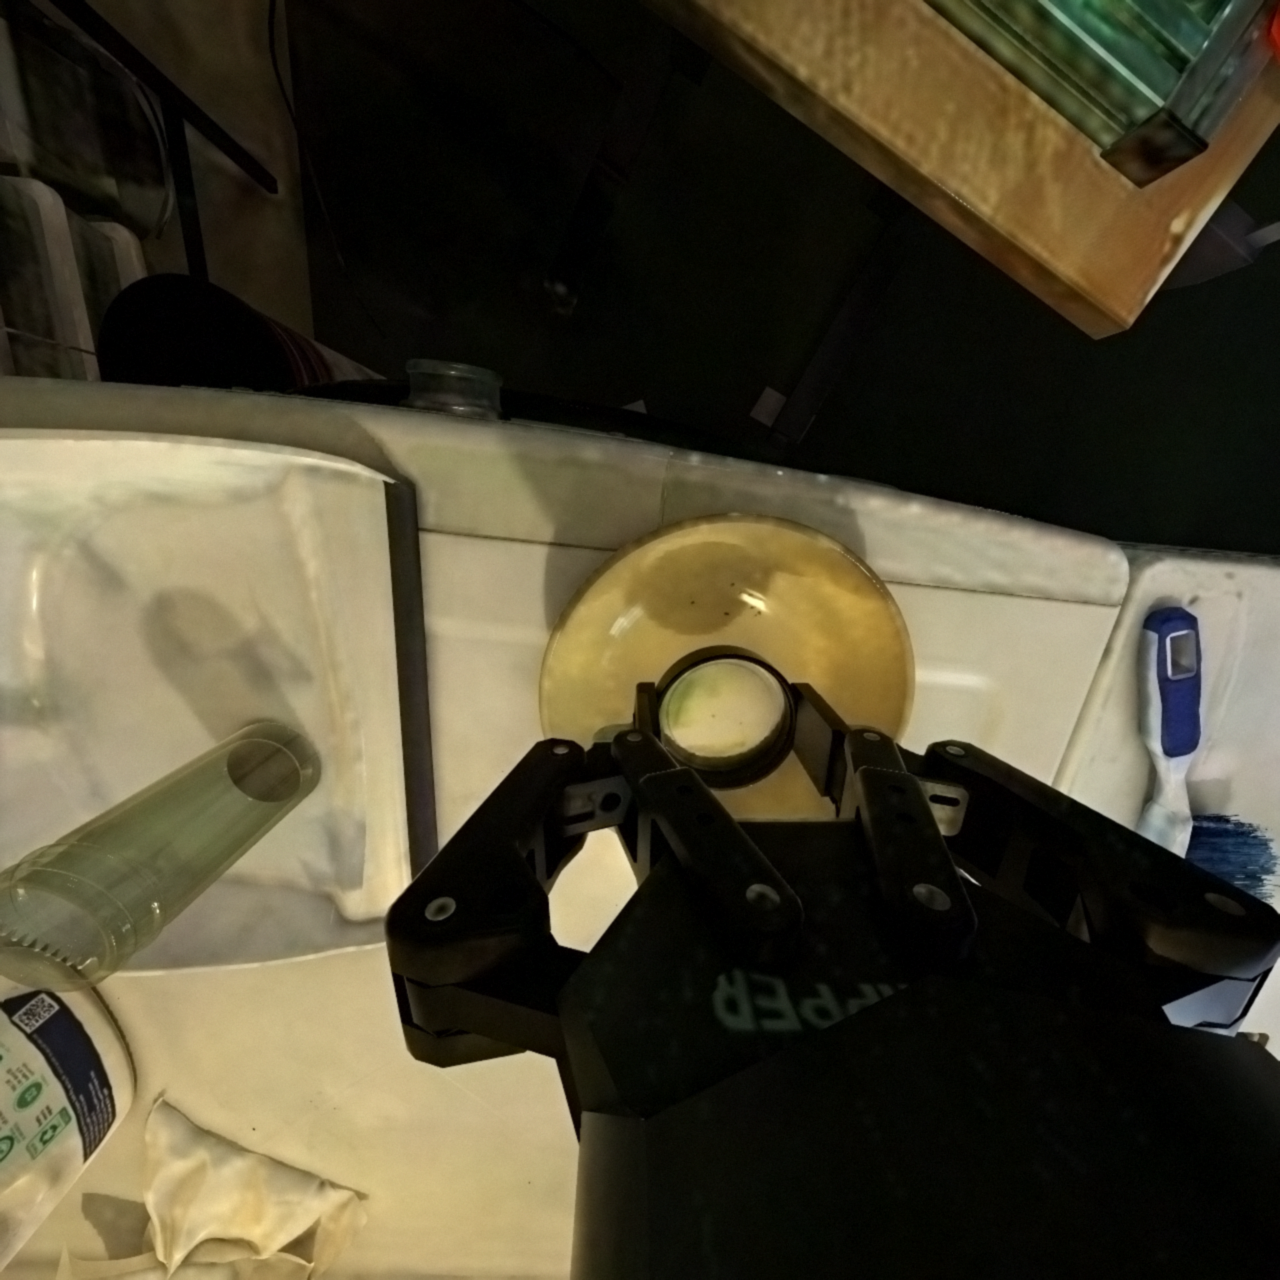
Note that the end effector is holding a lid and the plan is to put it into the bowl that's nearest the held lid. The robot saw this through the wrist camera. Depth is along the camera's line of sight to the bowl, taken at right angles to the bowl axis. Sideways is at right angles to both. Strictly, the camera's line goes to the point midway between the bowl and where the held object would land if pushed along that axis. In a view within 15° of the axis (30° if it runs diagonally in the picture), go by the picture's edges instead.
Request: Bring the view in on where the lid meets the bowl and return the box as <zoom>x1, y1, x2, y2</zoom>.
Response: <zoom>340, 300, 1090, 1050</zoom>
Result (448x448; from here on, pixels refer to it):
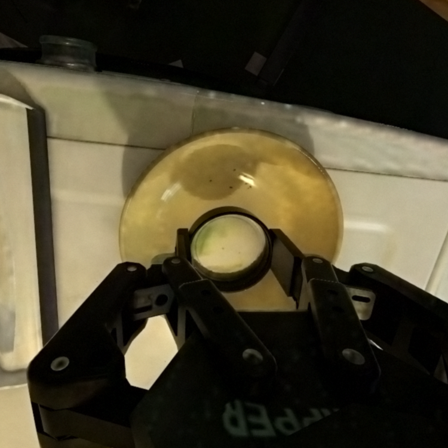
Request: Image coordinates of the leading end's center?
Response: (226, 245)
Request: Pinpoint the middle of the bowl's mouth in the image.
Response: (231, 242)
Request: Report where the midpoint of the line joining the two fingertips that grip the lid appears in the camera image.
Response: (226, 241)
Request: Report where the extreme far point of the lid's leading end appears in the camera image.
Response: (240, 278)
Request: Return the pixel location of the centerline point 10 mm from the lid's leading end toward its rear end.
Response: (229, 252)
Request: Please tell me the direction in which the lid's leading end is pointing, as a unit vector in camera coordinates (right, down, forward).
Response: [-0.03, -0.27, 0.96]
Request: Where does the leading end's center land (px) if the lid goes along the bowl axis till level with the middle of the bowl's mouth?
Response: (223, 238)
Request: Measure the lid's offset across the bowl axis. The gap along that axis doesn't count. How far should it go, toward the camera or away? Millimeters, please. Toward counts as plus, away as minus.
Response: -5 mm
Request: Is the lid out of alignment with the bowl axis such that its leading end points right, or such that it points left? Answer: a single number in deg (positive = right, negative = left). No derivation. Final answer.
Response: -1
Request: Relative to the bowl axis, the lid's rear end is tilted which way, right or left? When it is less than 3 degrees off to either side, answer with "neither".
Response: neither
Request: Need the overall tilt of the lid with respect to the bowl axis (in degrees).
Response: 1 degree
